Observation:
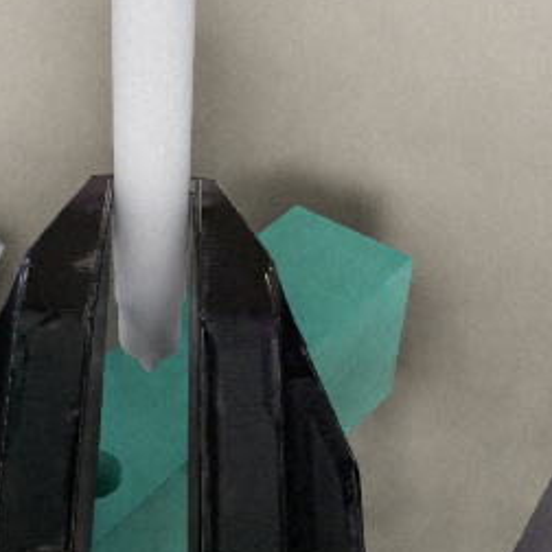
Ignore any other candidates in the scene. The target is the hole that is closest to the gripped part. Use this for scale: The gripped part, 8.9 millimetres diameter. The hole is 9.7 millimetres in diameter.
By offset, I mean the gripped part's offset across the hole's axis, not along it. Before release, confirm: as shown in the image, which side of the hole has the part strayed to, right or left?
Right
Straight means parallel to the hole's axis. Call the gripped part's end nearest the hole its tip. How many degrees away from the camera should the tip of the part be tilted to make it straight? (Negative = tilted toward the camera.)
-4.0°
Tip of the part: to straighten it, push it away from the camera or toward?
Toward
